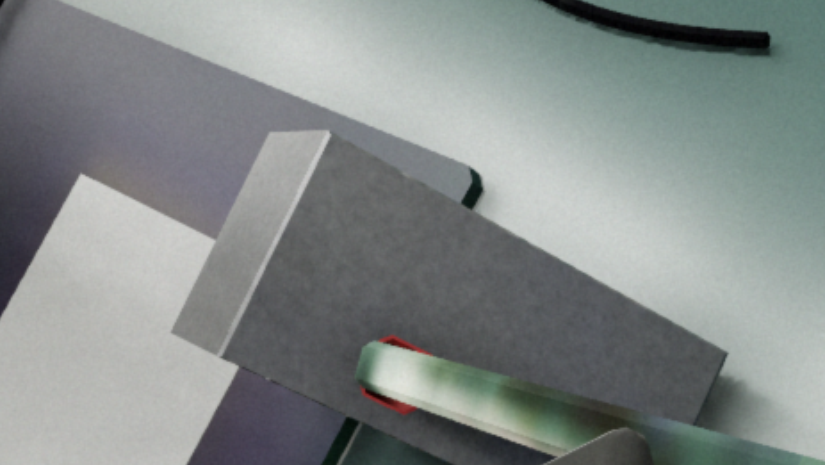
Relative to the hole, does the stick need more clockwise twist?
Yes.

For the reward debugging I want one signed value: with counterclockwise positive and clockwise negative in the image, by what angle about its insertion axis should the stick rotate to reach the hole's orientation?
-11°

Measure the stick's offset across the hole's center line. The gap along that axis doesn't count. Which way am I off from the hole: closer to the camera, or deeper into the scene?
Closer to the camera.

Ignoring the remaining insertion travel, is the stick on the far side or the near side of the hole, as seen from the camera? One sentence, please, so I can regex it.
It is on the near side.
